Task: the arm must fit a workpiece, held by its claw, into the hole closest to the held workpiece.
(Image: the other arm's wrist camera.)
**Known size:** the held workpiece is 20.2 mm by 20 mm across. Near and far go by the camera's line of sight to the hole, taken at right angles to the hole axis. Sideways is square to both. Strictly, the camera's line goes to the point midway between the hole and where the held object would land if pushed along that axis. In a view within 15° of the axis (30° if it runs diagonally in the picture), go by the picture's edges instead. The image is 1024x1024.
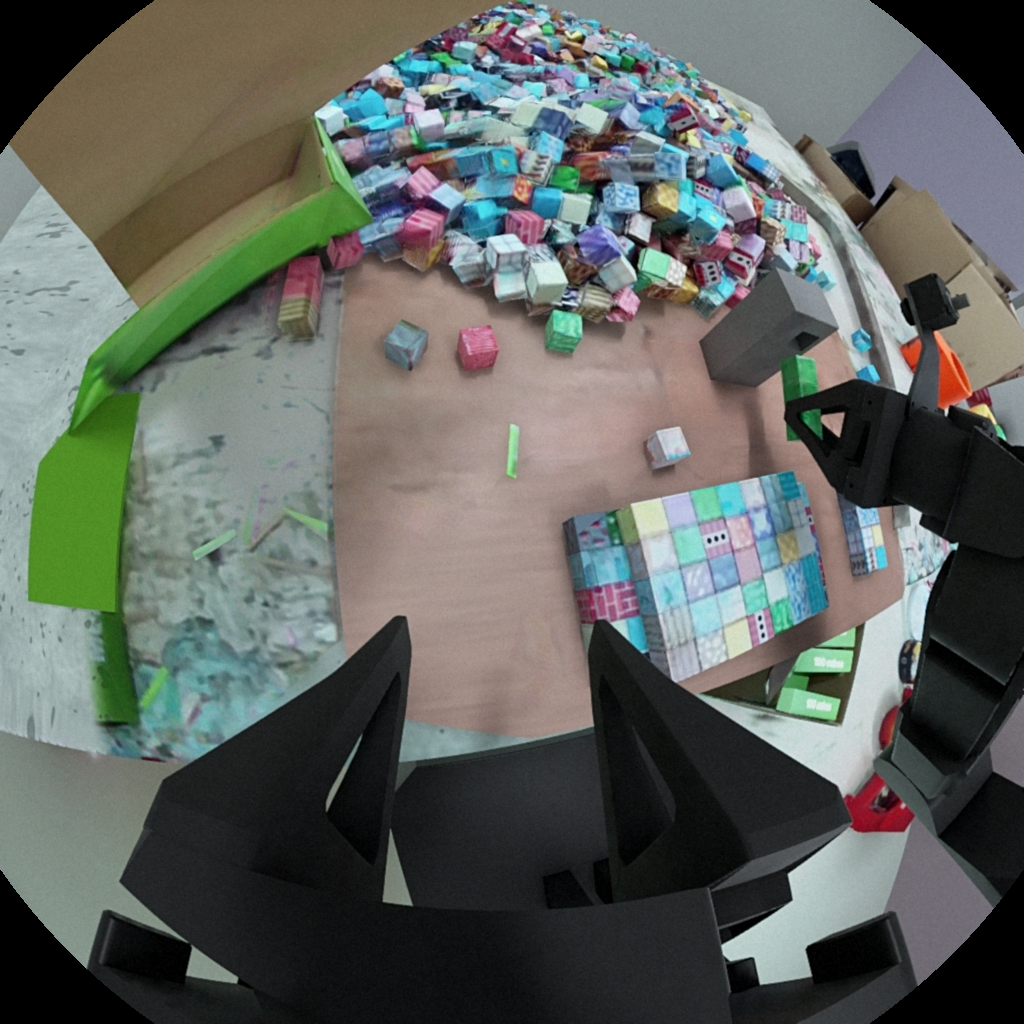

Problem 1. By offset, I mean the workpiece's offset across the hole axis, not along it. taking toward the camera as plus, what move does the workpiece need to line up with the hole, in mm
+5.2 mm

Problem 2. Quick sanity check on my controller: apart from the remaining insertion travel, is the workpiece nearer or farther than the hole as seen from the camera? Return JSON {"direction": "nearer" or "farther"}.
{"direction": "farther"}

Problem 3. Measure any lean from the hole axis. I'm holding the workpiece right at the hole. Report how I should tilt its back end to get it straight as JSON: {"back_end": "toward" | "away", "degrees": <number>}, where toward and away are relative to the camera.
{"back_end": "toward", "degrees": 10}

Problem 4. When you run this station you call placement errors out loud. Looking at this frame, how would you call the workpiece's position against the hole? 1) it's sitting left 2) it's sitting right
1

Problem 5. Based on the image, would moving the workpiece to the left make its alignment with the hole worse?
Yes

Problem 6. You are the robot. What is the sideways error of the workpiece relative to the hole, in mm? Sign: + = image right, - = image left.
-8.8 mm

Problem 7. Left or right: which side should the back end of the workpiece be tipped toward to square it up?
Right

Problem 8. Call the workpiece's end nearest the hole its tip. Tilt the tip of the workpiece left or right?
Left

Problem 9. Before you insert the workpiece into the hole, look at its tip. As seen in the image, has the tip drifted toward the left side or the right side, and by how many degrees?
The right side, 13 degrees
